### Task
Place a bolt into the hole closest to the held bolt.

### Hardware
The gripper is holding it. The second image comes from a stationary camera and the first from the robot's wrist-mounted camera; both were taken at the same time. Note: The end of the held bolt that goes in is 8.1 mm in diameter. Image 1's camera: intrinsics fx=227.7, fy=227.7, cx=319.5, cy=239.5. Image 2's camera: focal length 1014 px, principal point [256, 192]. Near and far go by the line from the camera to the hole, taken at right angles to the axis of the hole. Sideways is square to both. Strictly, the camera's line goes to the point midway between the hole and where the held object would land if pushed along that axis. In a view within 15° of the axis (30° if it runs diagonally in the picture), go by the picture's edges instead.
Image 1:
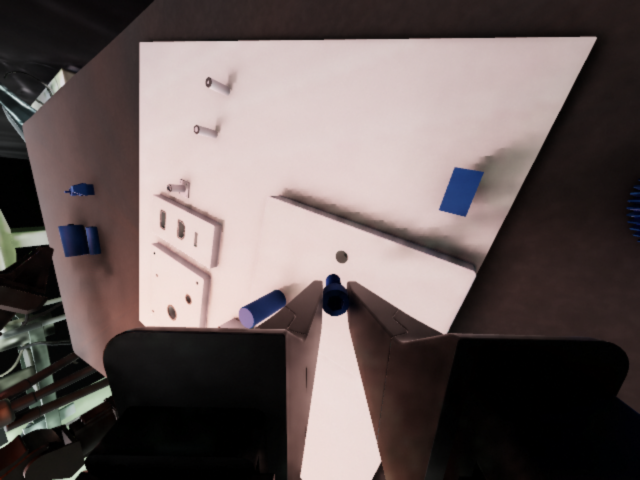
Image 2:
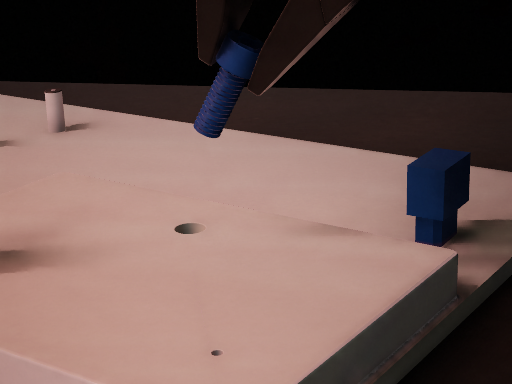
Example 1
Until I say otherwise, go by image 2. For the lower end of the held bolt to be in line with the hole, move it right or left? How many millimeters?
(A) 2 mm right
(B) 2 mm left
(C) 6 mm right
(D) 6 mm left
D
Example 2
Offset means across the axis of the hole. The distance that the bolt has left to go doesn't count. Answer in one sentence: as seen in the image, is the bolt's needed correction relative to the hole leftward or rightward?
Its needed correction is leftward.
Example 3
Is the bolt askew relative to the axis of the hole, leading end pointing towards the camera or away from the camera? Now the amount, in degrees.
12 degrees away
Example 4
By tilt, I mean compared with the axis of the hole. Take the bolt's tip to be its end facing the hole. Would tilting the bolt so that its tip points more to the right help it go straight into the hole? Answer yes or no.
yes
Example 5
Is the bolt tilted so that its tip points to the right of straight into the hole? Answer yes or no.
no
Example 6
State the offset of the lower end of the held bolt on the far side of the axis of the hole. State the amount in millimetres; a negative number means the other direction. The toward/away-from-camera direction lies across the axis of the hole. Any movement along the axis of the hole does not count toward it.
-8
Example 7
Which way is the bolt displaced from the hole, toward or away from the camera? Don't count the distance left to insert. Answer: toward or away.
toward
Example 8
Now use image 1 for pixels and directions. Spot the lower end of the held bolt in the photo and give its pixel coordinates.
[333, 280]
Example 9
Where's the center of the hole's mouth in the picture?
[341, 257]
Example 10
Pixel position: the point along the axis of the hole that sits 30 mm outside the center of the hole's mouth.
[320, 268]
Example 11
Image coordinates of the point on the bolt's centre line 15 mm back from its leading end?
[334, 291]
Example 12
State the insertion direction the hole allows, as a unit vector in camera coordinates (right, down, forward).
[0.49, -0.15, 0.86]
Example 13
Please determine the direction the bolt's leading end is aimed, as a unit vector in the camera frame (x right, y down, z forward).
[0.02, -0.18, 0.98]
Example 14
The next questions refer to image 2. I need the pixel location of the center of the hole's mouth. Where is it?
[190, 228]
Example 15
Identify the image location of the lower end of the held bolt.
[206, 130]
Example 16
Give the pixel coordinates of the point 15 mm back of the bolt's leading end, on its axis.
[228, 84]
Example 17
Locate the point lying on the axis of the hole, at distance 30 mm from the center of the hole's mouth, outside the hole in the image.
[184, 129]
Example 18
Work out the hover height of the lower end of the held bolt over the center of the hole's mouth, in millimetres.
32
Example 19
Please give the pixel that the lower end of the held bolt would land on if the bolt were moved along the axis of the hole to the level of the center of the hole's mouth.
[212, 237]
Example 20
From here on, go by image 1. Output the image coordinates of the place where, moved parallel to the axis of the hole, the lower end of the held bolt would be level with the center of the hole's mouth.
[353, 266]
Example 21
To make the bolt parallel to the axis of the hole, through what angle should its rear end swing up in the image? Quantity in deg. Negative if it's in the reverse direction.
16
